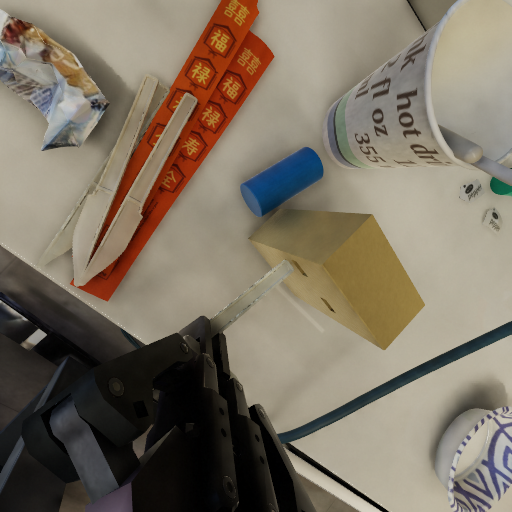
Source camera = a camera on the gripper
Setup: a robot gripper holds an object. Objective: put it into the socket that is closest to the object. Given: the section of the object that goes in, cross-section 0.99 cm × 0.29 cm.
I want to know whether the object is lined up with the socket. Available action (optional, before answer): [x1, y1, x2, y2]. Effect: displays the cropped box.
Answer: [240, 200, 340, 300]
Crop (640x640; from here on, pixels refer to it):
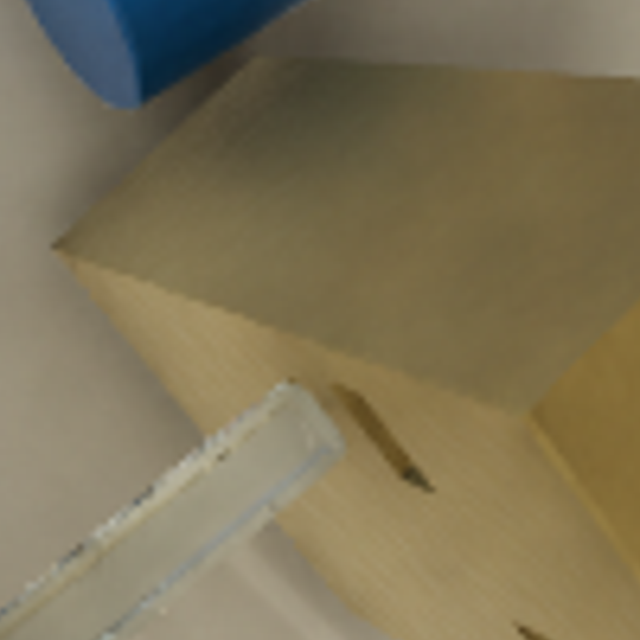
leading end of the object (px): [322, 410]
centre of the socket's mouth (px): [380, 436]
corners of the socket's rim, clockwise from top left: [322, 377], [359, 392], [439, 496], [400, 478]
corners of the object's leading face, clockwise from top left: [289, 372], [293, 375], [355, 449], [350, 445]
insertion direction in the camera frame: [0.72, -0.68, 0.16]
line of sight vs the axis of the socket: 77 degrees
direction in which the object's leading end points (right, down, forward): [0.77, -0.64, -0.02]
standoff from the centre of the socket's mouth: 2.0 mm
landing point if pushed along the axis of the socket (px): [336, 397]

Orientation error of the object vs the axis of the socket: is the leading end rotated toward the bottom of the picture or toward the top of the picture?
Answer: down

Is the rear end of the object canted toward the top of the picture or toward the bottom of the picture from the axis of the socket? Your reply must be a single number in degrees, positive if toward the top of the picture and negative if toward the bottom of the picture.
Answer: 5

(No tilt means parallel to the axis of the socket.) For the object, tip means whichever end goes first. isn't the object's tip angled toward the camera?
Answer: yes

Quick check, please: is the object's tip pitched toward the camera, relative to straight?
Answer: Yes

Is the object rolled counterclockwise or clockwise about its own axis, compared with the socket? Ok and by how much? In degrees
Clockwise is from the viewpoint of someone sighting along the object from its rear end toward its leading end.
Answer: Hard to tell from this view: somewhere between 7 degrees clockwise and 23 degrees counterclockwise. I'd look again from closer, or from another side.

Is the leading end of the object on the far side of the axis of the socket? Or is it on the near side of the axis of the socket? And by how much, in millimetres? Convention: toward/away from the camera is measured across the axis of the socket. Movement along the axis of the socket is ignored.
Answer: Can't tell exactly from this view: probably between 6.0 mm to the near side and 6.0 mm to the far side. A closer look or another angle would help.
